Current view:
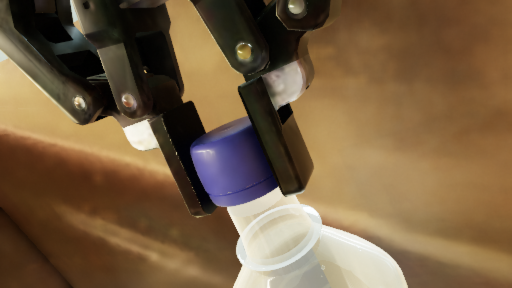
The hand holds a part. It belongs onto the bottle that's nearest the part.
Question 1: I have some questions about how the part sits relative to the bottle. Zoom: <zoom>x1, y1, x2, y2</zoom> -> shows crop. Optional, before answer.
<zoom>220, 110, 360, 250</zoom>
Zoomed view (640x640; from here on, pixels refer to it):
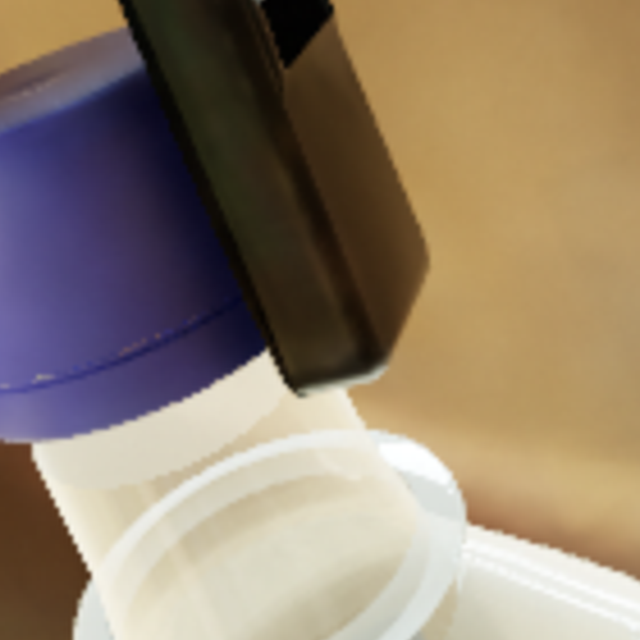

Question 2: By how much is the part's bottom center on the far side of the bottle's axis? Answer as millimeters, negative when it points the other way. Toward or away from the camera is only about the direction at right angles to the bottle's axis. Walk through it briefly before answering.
Bottom at (147, 346), bottle at (169, 386)
Gap along the axis ≈ 2.9 mm
Pushed straight on, it lands at (162, 377)
Its miss has a component of 10.9 px farther from the camera
Scale that way ≈ 6.28 px/mm
Offset = 10.9 / 6.28 = 1.7 mm
=> 1.7

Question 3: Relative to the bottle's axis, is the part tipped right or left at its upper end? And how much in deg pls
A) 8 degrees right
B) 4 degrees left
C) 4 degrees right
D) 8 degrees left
C

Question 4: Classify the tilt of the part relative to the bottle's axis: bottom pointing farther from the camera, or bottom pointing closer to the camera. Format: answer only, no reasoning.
Closer

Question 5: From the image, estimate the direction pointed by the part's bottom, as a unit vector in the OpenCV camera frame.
[0.38, 0.90, 0.22]

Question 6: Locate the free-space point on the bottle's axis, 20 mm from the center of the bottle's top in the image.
(54, 167)

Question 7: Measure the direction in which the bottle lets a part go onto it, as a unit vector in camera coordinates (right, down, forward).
[0.41, 0.83, 0.37]

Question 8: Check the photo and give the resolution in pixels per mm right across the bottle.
13.2

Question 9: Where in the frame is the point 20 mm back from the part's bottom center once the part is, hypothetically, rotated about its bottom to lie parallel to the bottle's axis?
(31, 126)

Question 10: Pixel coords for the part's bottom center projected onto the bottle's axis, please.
(153, 355)
